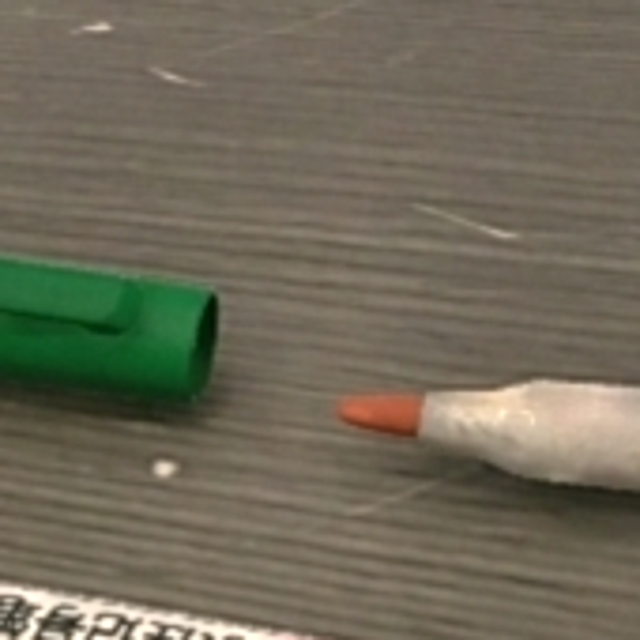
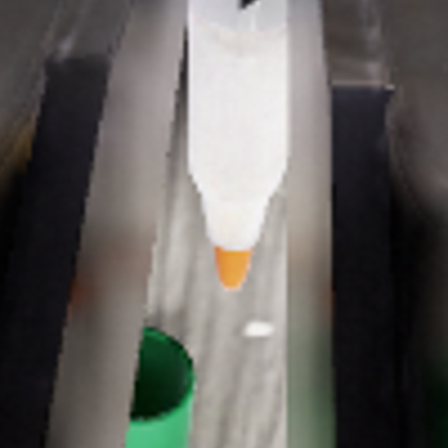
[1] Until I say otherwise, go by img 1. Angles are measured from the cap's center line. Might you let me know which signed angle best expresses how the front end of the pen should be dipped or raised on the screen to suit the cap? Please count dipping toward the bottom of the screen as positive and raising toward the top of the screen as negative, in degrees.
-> -3°
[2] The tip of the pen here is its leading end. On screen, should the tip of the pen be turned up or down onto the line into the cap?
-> up
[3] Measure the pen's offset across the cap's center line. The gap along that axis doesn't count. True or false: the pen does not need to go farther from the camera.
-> False
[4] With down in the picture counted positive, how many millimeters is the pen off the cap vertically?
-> 3.8 mm
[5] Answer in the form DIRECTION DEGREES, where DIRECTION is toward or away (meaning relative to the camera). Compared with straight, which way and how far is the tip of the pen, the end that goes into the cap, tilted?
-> toward 3
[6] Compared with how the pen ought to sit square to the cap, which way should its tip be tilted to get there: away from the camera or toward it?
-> Away from the camera
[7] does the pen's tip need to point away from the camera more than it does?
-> yes
